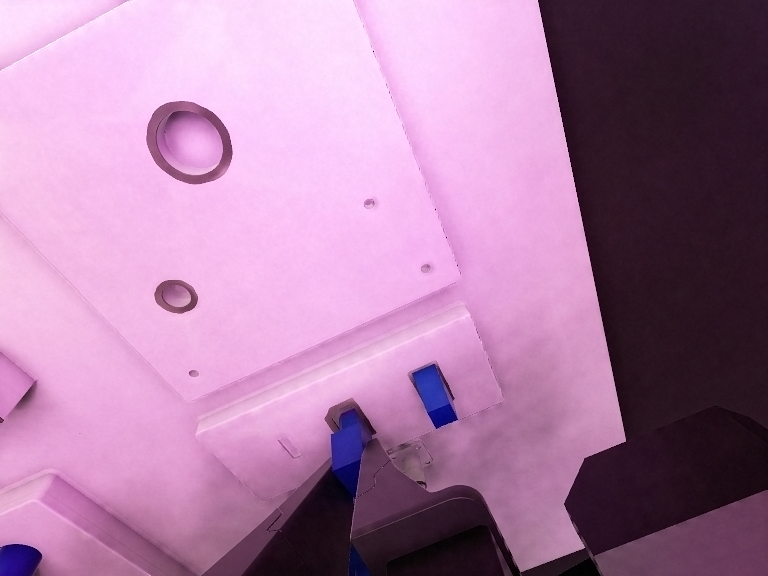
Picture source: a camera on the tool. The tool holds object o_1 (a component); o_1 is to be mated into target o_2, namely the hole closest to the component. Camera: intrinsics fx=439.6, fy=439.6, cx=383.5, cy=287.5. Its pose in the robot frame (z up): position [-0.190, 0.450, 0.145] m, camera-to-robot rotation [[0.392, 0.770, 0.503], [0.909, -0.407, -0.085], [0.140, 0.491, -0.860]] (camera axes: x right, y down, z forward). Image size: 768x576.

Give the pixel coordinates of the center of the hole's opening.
(348, 422)

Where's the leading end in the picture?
(354, 424)

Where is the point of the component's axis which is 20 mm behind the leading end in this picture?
(358, 465)

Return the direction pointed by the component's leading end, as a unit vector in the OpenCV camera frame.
[-0.14, -0.49, 0.86]

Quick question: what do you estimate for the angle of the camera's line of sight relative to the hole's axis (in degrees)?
47 deg

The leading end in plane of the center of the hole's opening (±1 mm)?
Yes

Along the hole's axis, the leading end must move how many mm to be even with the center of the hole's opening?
0.7 mm

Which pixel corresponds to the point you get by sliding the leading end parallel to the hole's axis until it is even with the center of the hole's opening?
(354, 423)

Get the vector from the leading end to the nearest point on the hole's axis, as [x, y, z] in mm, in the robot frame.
[-1.3, -1.8, 0.0]

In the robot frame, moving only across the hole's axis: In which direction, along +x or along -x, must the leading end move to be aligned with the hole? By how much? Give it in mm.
-x, 1.3 mm

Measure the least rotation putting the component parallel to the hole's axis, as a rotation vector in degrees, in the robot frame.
[0, 0, 0]

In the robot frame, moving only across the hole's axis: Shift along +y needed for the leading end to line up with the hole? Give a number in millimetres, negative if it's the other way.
-1.8

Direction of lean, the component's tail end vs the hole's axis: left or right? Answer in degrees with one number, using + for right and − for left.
0
